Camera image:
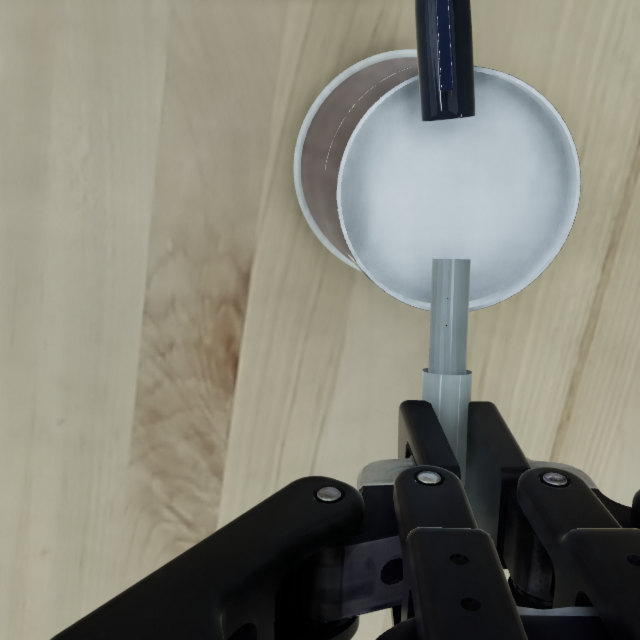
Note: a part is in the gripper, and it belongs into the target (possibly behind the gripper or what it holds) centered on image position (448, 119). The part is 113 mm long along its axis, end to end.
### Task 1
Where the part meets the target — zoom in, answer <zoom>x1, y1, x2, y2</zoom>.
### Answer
<zoom>250, 20, 640, 410</zoom>
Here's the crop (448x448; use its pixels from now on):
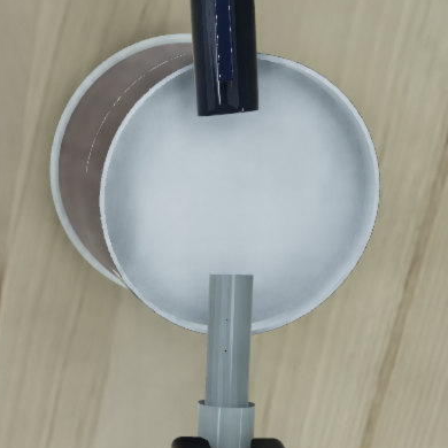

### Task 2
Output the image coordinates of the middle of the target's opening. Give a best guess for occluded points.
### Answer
(227, 114)

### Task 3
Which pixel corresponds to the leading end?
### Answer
(231, 274)

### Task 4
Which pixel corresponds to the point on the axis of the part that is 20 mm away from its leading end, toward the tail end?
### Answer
(227, 371)

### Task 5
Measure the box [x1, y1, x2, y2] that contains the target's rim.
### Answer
[202, 111, 254, 116]

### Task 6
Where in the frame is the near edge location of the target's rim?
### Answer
(228, 114)

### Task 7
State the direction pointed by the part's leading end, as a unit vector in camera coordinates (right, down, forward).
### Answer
[0.02, -1.00, -0.09]

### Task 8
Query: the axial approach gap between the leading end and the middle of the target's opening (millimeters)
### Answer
31.6 mm

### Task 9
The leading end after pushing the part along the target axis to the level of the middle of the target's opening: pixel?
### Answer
(222, 114)

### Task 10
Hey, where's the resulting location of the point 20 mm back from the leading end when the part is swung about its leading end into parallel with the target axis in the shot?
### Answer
(236, 367)

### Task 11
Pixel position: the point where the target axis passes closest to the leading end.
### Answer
(236, 267)

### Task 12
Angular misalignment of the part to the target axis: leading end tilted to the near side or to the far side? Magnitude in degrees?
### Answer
far side, 11.2 degrees

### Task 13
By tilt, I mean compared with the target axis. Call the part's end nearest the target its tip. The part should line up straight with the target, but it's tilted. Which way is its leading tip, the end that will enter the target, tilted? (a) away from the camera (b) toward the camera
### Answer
a

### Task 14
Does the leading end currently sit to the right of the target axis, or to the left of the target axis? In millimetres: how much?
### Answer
left, 1.1 mm

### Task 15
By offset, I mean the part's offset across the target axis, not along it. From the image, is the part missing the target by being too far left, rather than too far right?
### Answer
Yes

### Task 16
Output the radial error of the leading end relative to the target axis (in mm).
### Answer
7.8 mm
